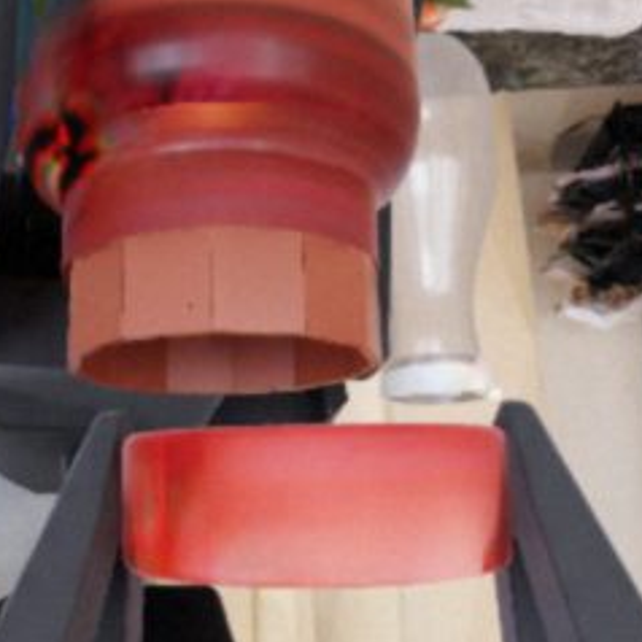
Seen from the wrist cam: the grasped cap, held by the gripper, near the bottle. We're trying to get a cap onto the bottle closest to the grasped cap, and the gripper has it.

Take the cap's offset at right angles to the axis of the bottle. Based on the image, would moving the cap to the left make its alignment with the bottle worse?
No

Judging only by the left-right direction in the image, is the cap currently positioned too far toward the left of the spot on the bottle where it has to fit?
No

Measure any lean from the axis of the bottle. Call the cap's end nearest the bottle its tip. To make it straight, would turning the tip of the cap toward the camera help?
No

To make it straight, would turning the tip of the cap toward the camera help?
No

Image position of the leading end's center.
(310, 430)

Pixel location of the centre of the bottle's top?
(222, 369)

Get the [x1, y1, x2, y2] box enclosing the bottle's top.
[67, 332, 379, 395]

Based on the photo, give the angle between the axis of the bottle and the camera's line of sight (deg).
78

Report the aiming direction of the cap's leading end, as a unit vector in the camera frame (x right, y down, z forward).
[-0.02, -0.99, 0.15]

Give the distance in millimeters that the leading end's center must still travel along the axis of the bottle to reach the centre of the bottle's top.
8.6 mm

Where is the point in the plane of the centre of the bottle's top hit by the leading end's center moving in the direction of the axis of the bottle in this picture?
(308, 364)

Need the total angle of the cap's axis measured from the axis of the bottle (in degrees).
6
